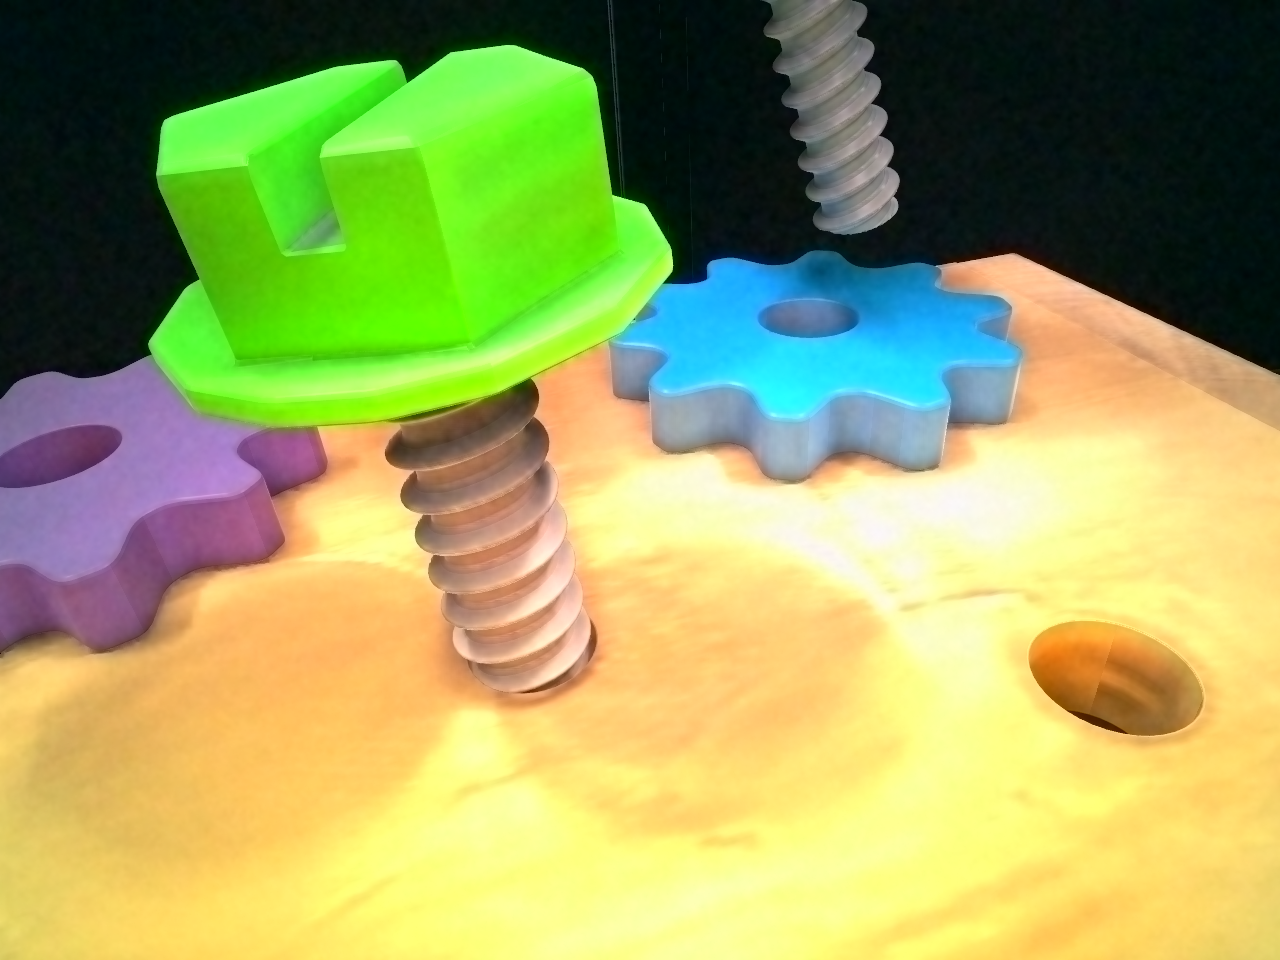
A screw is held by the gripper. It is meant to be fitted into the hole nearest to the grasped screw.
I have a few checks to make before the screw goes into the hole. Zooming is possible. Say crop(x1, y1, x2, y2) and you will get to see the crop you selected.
crop(640, 0, 1200, 560)
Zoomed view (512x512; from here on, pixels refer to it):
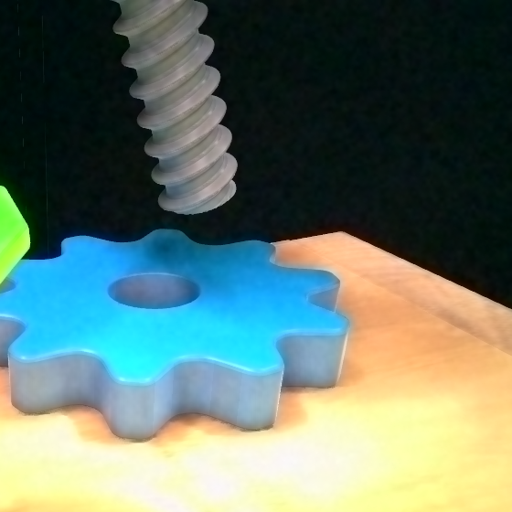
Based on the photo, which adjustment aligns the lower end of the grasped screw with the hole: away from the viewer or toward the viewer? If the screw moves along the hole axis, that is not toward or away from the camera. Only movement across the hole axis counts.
toward
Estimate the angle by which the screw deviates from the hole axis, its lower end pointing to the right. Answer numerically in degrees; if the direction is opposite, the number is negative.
16
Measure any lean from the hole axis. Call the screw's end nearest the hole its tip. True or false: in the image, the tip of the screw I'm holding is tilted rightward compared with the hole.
True
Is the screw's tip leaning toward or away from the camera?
It's leaning away from the camera.
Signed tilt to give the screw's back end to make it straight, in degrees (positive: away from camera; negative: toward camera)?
+9°
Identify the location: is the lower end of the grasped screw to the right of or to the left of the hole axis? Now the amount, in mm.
right, 5.5 mm
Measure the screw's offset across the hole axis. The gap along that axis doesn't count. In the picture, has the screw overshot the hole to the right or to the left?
It has overshot to the right.
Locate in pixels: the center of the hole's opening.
(153, 289)
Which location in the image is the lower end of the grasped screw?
(197, 200)
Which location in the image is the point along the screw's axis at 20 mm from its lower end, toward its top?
(165, 58)
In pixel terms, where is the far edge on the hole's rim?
(155, 272)
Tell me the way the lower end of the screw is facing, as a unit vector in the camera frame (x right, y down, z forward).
[0.35, 0.73, 0.58]
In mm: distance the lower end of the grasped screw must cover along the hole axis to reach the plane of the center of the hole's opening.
11.3 mm
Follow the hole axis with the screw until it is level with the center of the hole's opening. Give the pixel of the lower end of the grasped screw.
(192, 275)
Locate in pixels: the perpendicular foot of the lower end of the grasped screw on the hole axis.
(157, 212)
